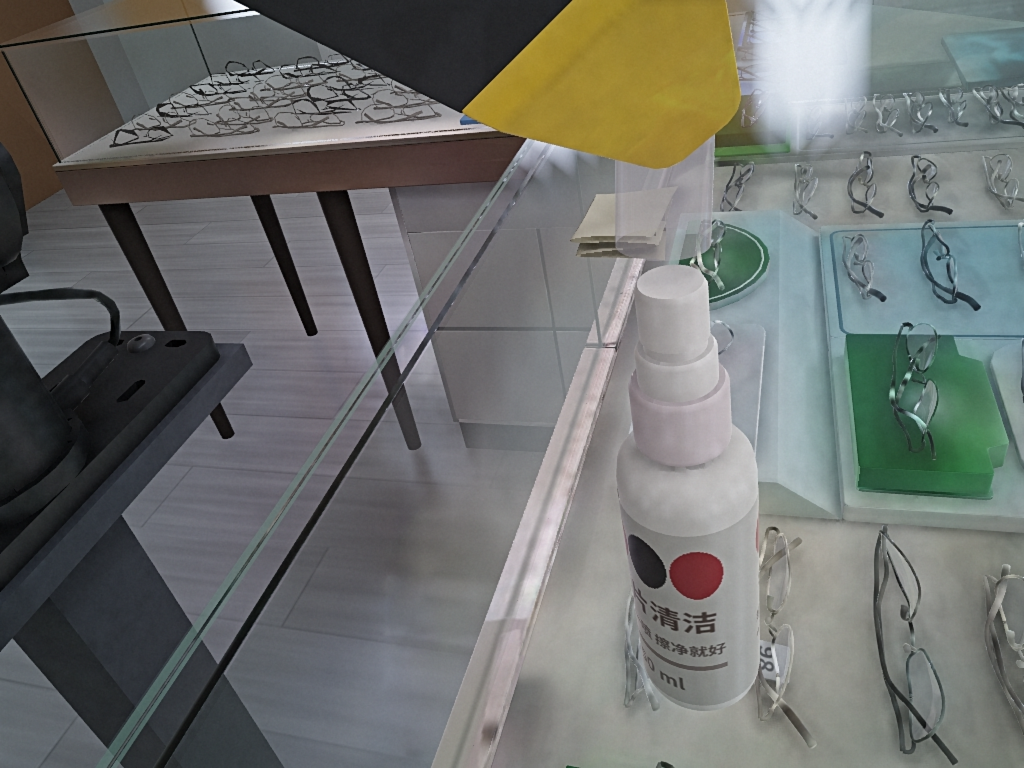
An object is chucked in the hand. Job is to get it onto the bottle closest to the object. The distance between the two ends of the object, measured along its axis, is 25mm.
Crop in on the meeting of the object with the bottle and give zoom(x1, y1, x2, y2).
zoom(560, 160, 770, 370)
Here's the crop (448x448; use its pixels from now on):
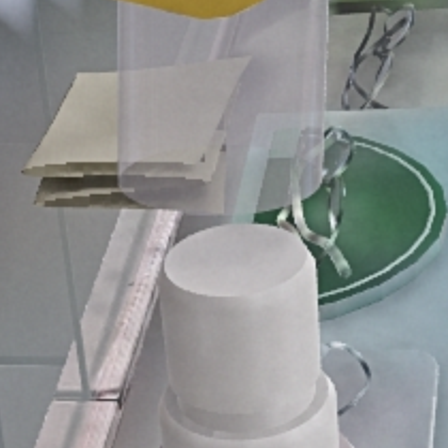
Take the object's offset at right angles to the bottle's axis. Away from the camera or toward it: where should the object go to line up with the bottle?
Toward it
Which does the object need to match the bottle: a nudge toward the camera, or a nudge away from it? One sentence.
It needs a nudge toward the camera.
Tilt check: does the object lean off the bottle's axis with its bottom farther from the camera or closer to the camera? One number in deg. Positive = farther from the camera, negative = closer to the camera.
-7
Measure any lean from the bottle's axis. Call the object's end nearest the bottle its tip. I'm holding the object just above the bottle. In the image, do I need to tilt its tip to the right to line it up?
Yes
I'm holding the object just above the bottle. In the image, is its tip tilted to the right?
No
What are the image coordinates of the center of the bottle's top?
(235, 257)
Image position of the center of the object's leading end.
(219, 178)
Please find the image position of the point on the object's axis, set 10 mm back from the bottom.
(221, 57)
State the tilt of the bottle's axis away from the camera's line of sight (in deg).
60 deg
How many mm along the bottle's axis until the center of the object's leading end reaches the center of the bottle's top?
5 mm
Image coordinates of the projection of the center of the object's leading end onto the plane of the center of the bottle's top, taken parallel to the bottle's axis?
(223, 234)
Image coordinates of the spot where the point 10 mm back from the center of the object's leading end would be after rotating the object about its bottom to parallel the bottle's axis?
(210, 64)
